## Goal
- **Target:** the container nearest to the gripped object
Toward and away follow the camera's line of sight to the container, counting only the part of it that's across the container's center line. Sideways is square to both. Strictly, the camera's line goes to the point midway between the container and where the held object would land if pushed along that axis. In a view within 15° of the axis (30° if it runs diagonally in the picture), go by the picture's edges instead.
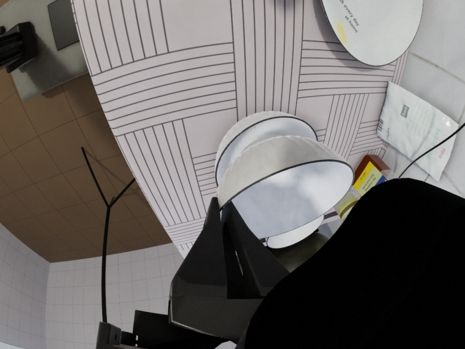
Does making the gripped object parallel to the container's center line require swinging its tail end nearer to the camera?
yes

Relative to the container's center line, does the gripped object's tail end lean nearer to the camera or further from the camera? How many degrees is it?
further, 6.3°

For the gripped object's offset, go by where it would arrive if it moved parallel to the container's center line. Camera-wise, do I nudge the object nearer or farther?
farther

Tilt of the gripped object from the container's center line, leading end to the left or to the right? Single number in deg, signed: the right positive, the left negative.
7.3

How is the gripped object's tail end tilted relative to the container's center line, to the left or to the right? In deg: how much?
left, 7.3°

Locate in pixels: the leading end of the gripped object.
[266, 157]

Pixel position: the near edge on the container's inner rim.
[246, 129]

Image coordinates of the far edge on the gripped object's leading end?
[275, 170]

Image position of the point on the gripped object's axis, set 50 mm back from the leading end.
[286, 204]

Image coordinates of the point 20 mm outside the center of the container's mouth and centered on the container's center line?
[279, 180]

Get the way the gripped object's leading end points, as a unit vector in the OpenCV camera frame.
[-0.22, -0.78, 0.58]

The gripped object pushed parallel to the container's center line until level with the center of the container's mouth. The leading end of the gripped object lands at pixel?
[262, 152]
